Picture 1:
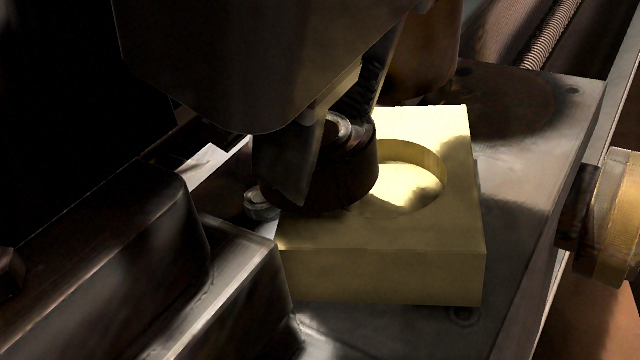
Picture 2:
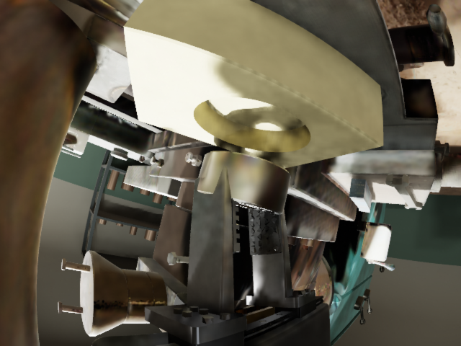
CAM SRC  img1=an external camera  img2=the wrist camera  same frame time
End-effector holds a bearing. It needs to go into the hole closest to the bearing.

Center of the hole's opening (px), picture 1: [383, 174]
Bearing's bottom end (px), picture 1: [318, 175]
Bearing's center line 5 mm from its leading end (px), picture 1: [317, 165]
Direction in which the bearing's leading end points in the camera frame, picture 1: [0.13, 0.77, 0.62]
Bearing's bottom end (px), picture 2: [247, 166]
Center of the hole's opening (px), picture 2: [251, 130]
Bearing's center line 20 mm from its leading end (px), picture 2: [239, 200]
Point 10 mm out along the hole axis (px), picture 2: [246, 150]
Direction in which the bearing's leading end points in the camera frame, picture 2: [0.25, -0.95, 0.18]
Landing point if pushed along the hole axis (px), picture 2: [251, 150]
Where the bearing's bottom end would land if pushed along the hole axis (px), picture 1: [321, 193]
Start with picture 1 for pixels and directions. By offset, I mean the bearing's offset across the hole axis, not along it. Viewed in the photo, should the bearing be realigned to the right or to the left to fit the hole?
Right
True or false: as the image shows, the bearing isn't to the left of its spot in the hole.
False
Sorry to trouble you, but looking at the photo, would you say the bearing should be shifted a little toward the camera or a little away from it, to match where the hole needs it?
away
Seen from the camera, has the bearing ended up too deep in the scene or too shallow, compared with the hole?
Too shallow
